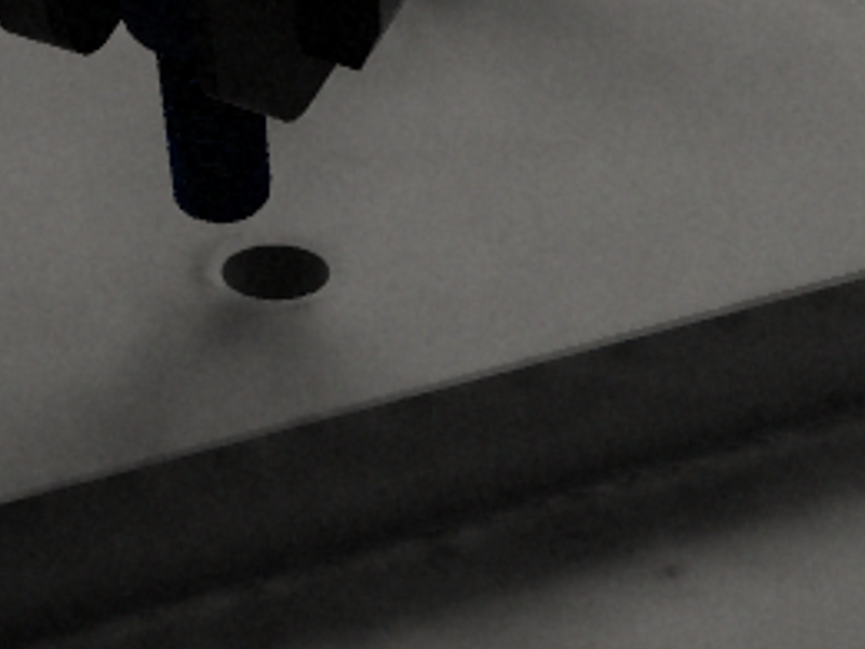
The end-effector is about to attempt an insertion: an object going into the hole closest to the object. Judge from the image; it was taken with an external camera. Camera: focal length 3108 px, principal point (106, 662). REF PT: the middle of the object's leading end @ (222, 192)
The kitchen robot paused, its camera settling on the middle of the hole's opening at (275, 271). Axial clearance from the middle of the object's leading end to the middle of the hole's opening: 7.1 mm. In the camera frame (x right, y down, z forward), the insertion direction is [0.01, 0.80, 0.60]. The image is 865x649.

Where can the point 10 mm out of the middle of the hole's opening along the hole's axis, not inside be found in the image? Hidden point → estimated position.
(277, 165)

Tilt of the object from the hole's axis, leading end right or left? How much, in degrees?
Right, 5°

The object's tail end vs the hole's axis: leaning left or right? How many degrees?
Left, 5°

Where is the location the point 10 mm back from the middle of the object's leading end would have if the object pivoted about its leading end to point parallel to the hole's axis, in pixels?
(224, 83)

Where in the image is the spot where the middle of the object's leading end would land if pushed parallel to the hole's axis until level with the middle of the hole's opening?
(222, 266)

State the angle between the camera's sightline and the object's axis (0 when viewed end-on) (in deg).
46°

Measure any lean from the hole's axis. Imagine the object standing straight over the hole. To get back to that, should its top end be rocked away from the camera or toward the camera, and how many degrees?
Away from the camera, 16 degrees.

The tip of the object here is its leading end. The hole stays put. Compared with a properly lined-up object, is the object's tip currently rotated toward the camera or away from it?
The tip is rotated 16° away from the camera.

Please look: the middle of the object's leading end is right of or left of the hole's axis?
Left

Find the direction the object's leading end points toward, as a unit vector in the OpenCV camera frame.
[0.11, 0.60, 0.79]
